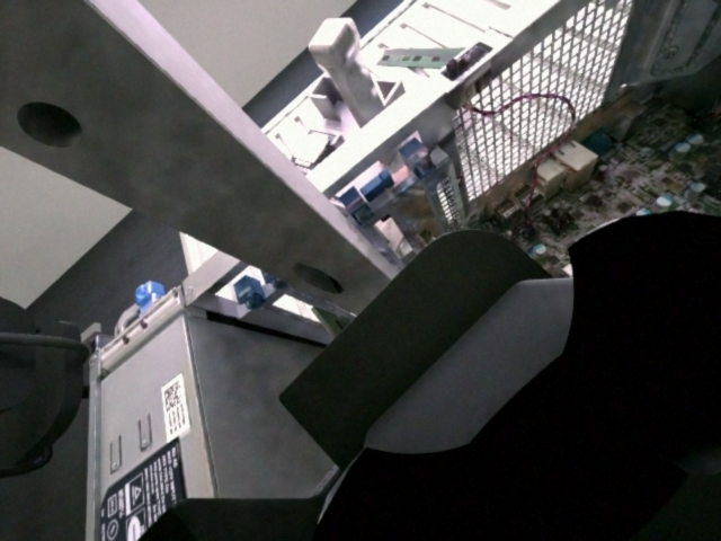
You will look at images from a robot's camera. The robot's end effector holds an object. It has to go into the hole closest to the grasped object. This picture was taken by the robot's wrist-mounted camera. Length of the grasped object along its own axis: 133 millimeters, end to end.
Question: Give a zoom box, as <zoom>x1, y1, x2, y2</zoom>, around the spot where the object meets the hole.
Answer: <zoom>260, 250, 380, 370</zoom>
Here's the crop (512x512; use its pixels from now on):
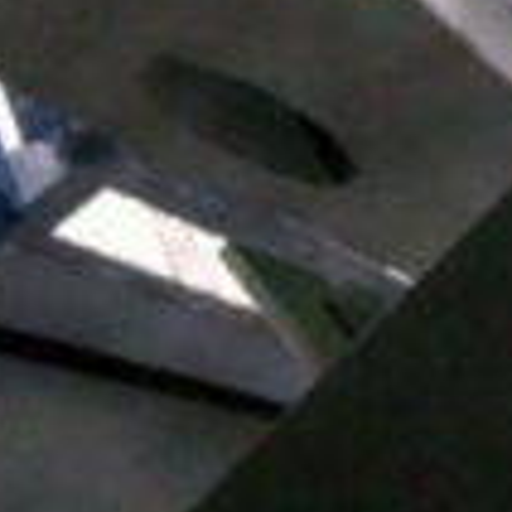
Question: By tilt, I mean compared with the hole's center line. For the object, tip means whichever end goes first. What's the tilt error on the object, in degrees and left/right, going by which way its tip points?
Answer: 12° left
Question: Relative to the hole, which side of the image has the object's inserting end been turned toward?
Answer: Left
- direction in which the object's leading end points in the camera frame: [-0.62, -0.63, 0.46]
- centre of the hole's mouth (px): [260, 130]
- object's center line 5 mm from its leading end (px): [337, 313]
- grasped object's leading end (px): [305, 274]
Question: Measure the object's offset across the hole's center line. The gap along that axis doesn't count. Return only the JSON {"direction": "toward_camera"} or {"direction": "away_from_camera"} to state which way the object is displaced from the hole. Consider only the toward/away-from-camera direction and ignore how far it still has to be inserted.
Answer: {"direction": "away_from_camera"}
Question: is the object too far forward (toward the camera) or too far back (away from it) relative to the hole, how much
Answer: too far back, 9.6 mm
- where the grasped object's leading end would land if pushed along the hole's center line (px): [263, 189]
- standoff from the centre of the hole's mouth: 0.0100 m
